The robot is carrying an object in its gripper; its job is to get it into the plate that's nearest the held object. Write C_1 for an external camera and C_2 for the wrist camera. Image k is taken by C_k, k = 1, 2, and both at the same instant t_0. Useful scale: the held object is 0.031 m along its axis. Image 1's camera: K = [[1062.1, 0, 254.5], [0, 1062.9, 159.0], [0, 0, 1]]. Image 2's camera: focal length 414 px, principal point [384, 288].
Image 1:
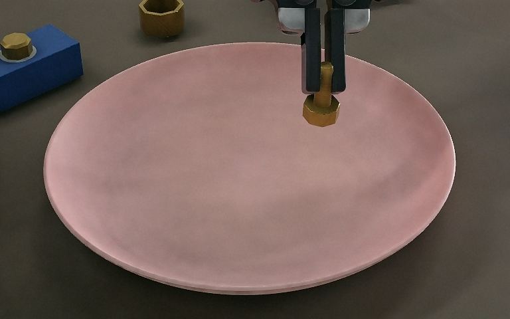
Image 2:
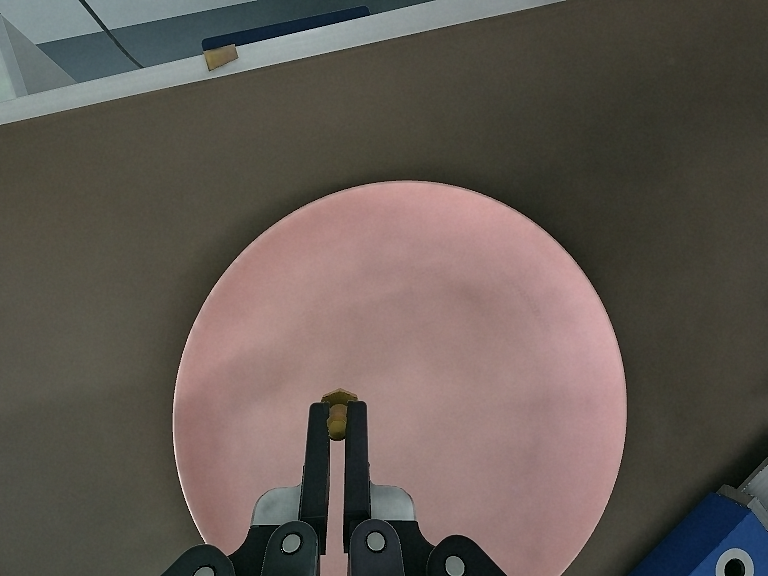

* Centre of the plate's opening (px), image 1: [247, 147]
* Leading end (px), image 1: [320, 118]
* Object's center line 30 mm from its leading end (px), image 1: [326, 66]
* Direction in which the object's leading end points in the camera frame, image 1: [-0.05, 0.76, 0.65]
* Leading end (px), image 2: [339, 411]
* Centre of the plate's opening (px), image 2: [419, 408]
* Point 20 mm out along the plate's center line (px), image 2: [430, 421]
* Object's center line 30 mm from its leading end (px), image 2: [337, 428]
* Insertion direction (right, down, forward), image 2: [-0.14, 0.05, 0.99]
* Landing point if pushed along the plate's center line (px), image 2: [338, 400]
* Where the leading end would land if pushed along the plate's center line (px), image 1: [319, 149]
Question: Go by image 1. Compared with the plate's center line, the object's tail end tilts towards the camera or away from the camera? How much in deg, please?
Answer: Towards, 4 degrees
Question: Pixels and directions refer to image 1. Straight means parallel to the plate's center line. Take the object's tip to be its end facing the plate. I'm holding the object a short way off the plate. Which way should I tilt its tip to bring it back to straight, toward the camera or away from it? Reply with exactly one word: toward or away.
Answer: toward
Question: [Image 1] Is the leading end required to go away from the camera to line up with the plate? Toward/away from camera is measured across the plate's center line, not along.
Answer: Yes
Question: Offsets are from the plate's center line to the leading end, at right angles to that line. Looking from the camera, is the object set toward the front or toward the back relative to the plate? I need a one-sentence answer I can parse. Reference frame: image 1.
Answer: It is set toward the front.
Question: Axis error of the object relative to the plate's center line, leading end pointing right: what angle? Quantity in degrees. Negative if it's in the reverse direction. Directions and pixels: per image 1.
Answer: -3
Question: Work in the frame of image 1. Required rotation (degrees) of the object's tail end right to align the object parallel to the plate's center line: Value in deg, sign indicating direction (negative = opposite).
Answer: -3
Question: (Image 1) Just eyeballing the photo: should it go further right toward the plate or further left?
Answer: It should go further left.
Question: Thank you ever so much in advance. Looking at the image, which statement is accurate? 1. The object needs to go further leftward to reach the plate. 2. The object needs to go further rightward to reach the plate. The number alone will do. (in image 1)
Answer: 1
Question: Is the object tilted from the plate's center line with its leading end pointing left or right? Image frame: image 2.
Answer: Right
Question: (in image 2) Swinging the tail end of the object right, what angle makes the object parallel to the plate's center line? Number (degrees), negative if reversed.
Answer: 3
